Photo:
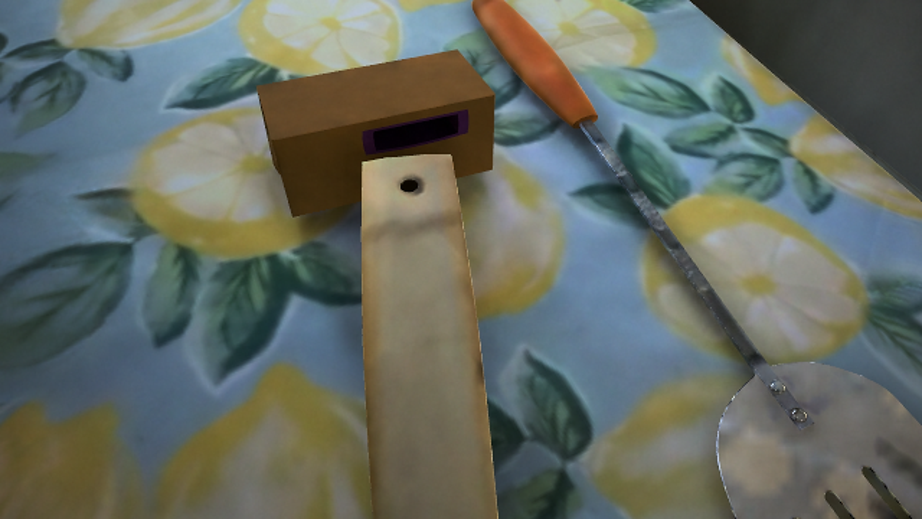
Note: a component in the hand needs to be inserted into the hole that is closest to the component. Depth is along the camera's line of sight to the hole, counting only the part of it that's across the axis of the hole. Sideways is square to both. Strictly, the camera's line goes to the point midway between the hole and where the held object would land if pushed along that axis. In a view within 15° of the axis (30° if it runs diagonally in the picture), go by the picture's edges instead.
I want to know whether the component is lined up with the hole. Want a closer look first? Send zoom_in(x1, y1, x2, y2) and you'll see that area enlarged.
zoom_in(210, 0, 620, 410)
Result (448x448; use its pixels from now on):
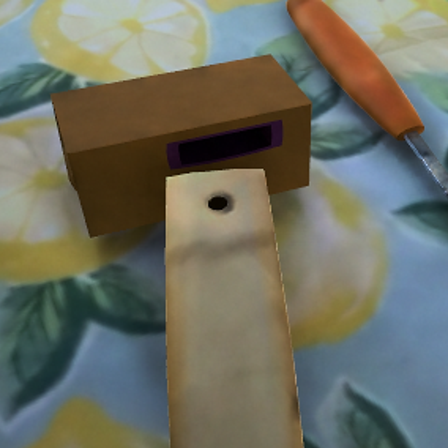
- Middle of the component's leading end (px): (213, 177)
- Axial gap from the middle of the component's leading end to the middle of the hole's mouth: 13.0 mm
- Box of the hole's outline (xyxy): [178, 125, 271, 164]
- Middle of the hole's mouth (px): (226, 145)
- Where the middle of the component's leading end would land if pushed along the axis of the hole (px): (200, 152)
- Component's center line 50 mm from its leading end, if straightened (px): (281, 302)
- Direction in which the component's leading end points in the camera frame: [-0.12, -0.78, 0.62]
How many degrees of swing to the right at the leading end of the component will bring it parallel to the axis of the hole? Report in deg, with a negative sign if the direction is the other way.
-16
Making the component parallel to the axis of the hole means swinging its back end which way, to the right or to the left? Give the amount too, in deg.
Right, 16°
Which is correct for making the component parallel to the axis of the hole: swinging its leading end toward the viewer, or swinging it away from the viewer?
Away
